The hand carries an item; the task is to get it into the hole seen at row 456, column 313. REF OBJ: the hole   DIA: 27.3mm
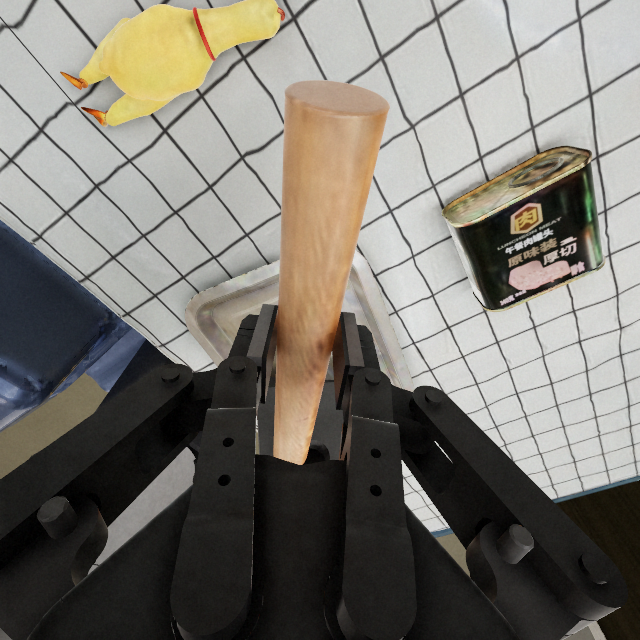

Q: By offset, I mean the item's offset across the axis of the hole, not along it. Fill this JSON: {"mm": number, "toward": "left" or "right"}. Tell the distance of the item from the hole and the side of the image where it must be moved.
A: {"mm": 18.2, "toward": "right"}
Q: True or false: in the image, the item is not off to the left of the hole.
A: False
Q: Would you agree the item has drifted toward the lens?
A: Yes
